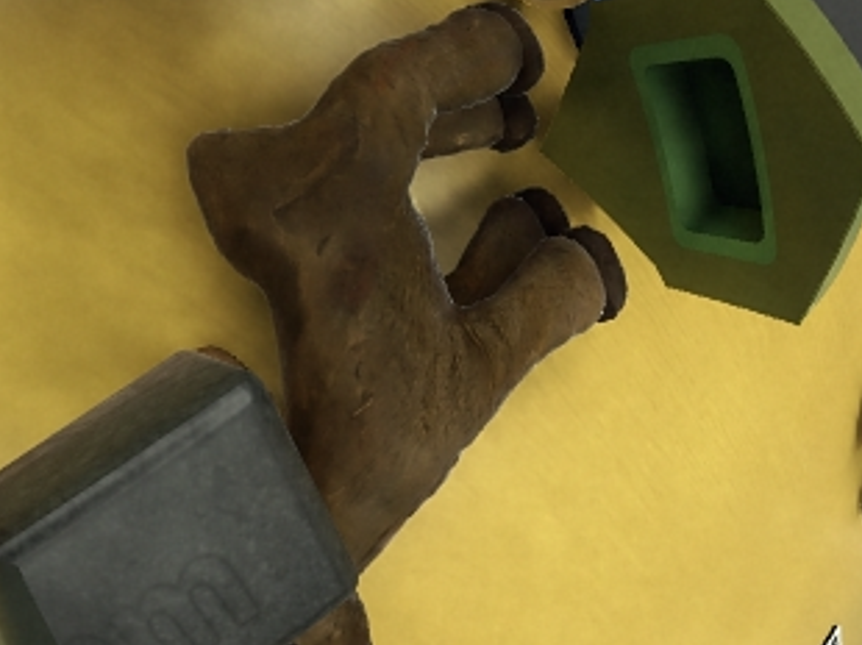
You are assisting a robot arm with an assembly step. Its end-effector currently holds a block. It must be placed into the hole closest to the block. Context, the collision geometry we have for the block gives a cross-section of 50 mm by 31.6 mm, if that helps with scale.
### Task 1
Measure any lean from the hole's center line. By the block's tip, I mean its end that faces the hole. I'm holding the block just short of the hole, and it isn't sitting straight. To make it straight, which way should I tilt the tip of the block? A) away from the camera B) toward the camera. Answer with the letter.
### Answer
B
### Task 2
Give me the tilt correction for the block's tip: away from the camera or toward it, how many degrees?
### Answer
Toward the camera, 11.1°
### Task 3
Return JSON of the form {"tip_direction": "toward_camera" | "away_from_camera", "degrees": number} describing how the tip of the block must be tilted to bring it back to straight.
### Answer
{"tip_direction": "toward_camera", "degrees": 11.1}
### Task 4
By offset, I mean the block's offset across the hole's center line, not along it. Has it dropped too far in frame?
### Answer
Yes
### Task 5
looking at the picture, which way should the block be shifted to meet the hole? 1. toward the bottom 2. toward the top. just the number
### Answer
2
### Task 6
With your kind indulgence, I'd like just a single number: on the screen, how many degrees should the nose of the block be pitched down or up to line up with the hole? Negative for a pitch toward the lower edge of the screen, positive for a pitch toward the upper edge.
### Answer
-8.4°
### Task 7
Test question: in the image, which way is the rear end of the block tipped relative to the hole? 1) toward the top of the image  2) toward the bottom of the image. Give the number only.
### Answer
2
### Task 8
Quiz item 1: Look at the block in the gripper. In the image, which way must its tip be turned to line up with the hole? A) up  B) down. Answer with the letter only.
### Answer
B
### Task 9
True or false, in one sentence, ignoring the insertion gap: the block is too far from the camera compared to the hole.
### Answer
False, it is not too far from the camera.
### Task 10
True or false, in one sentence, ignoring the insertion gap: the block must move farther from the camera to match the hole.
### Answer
True, it must move farther from the camera.
